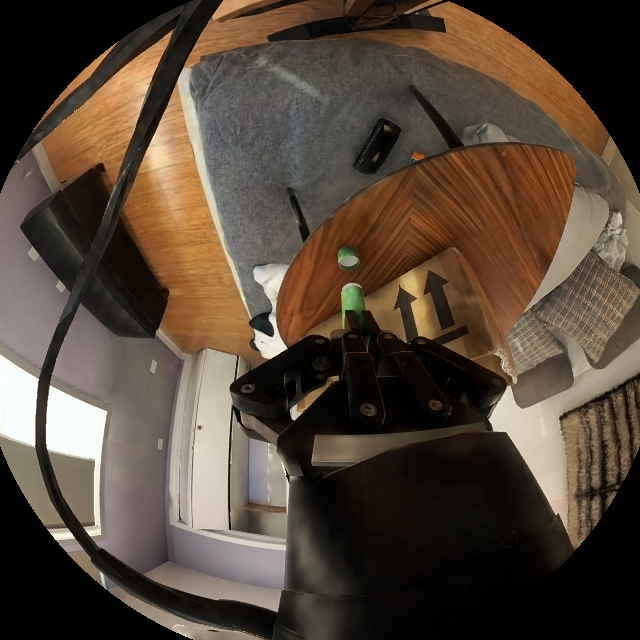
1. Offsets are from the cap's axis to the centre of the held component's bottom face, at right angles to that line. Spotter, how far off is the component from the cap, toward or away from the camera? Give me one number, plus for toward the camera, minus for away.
-8 mm
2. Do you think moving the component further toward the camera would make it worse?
No
